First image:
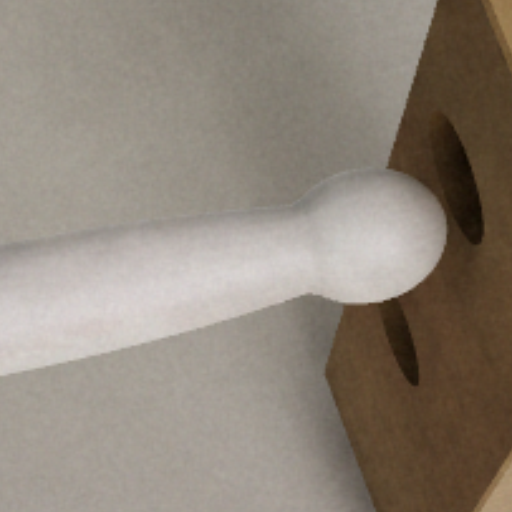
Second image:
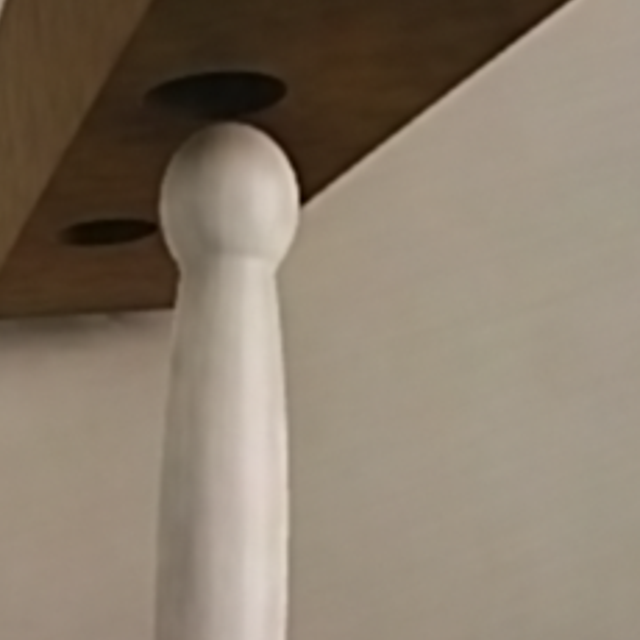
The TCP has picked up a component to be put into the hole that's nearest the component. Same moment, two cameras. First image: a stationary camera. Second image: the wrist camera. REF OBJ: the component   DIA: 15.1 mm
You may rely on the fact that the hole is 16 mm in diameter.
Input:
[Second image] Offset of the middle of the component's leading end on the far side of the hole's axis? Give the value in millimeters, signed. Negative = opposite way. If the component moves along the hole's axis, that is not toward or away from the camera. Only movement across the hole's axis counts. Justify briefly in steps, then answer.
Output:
The second image: leading end at (230, 125), hole at (213, 97)
The first image: leading end at (445, 219), hole at (455, 177)
Let g be the gap along the axis, d the offset away from the second image's camera, and s the offset to the right in the second image
s ≈ 1.5 mm
In the second image it looks 3.4 mm out along the axis: 0.95 g + 0.32 d = 3.4
In the first image it looks 4.2 mm across the axis (down is positive): 0.57 d + 0.82 s = 4.2
Solving: g = 1.8 mm, d = 5.2 mm
Answer: +5.2
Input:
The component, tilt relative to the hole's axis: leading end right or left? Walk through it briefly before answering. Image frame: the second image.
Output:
Leading end at (230, 125)
30 mm back along its center line: (224, 391)
If it were straight, that would be at (259, 390)
The difference has a component of 35.1 px left
At about 9.28 px/mm, that's 35.1 / 9.28 = 3.8 mm
Its rear end leans asin(3.8 / 30) = 7° that way, so its leading end points right
Answer: Right
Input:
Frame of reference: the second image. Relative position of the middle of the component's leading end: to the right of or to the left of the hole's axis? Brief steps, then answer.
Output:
Leading end at (230, 125), hole at (213, 97)
Gap along the axis ≈ 1.8 mm
Pushed straight in, it lands at (229, 110)
Its miss has a component of 13.8 px right
Scale that way ≈ 9.14 px/mm
Offset = 13.8 / 9.14 = 1.5 mm
Answer: Right
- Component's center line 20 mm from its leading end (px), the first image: (272, 254)
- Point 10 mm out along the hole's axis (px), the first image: (372, 203)
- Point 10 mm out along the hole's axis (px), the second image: (223, 184)
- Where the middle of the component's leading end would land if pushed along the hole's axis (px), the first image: (460, 214)
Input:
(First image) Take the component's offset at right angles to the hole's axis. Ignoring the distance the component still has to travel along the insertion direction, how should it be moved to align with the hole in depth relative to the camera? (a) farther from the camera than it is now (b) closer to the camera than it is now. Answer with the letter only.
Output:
b
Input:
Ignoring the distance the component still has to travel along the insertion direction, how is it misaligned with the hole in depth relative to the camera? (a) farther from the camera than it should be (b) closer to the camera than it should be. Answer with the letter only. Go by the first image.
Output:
a
